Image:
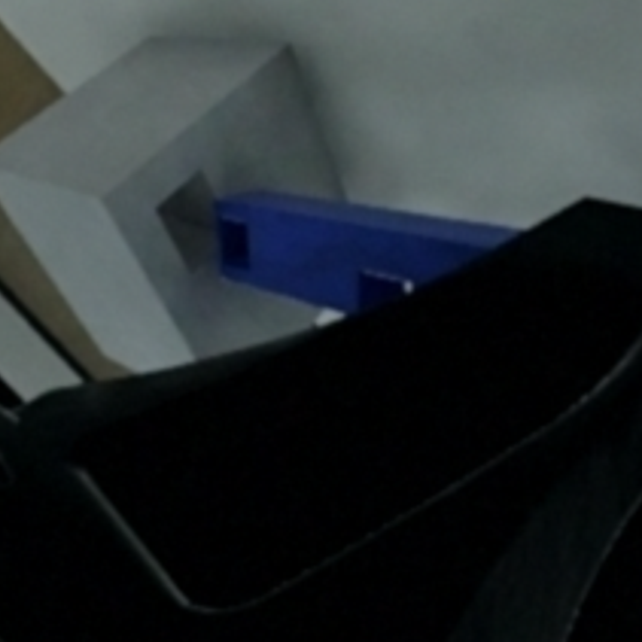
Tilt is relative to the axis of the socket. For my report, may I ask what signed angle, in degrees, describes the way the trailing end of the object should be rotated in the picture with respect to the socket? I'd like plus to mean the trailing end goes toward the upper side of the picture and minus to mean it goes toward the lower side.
-2°
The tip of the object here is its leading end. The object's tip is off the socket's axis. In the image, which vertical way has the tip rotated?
Down
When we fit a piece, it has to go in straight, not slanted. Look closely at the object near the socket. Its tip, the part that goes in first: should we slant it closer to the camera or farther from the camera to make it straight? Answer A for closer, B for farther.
A
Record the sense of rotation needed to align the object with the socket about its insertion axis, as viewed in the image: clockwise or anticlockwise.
anticlockwise
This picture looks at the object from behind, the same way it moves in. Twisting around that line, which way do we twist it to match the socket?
Counterclockwise.
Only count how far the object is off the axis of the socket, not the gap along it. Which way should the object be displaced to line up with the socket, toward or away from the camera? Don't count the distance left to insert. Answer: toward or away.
toward
